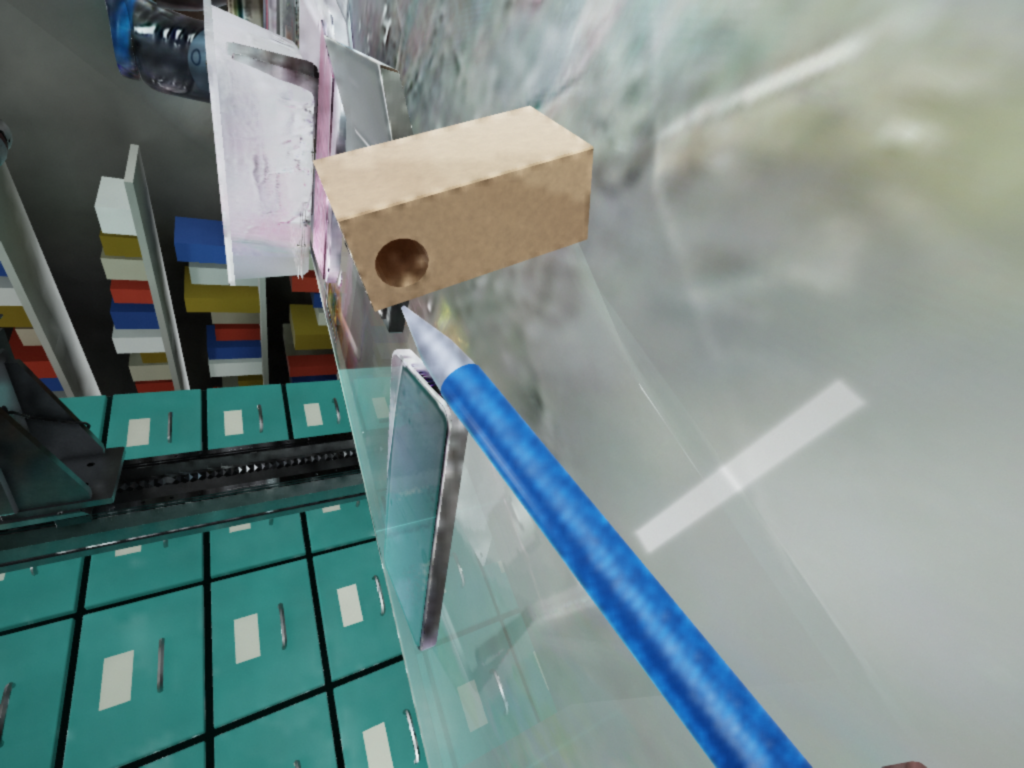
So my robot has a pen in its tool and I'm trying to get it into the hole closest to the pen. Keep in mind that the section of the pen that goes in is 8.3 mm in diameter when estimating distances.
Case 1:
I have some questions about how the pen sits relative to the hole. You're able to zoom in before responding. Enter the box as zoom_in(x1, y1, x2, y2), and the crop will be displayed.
zoom_in(250, 180, 560, 490)
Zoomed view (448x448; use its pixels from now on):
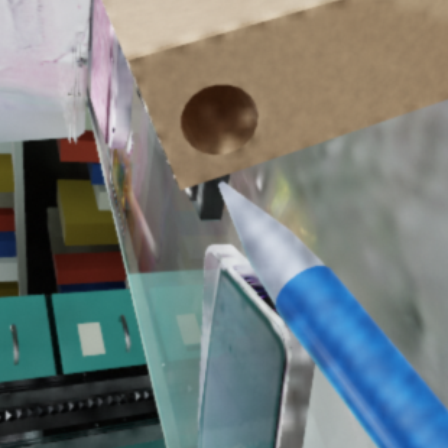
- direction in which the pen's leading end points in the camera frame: [-0.58, -0.67, 0.46]
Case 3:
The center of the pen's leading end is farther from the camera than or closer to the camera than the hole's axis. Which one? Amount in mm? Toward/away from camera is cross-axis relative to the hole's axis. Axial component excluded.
4.9 mm closer
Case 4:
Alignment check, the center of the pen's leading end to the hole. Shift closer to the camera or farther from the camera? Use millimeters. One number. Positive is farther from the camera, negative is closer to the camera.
4.9
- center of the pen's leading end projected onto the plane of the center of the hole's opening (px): (184, 107)
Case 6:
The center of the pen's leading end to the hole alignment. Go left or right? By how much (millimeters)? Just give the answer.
4.2 mm right
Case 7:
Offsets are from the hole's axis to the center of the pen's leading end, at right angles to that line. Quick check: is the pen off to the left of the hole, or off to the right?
It's off to the left.
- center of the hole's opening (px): (220, 121)
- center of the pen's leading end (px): (221, 184)
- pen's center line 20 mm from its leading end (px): (296, 280)
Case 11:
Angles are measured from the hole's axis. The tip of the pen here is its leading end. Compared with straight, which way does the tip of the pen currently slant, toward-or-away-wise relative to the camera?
Toward the camera
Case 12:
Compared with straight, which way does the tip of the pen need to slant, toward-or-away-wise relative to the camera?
Away from the camera
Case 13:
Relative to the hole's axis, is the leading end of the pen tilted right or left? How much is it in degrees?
9 degrees left
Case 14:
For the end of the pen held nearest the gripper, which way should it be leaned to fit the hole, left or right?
left
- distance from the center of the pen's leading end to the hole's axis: 6.4 mm
